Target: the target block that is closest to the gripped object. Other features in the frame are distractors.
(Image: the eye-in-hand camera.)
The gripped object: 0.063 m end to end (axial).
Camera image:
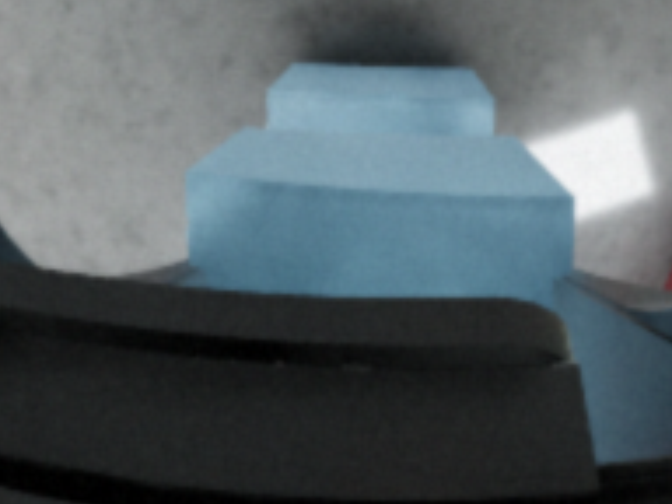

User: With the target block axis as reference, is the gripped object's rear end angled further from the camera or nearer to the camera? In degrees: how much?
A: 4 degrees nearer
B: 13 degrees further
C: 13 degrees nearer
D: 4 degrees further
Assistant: A
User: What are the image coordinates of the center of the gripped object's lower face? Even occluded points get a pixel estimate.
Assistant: (375, 258)
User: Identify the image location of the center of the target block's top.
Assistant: (377, 211)
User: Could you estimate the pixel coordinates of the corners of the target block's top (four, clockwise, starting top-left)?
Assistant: (267, 88), (496, 94), (483, 320), (263, 313)
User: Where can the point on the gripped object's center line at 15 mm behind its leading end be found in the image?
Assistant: (374, 277)
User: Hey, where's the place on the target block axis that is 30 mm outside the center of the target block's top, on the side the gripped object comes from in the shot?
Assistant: (375, 248)
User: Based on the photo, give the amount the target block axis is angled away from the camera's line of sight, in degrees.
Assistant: 17
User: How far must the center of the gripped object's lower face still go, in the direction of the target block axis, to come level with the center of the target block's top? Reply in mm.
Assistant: Hard to tell at this size: roughly 22 to 46 mm. A closer look would help.
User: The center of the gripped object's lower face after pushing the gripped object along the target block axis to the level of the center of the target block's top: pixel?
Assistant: (377, 214)
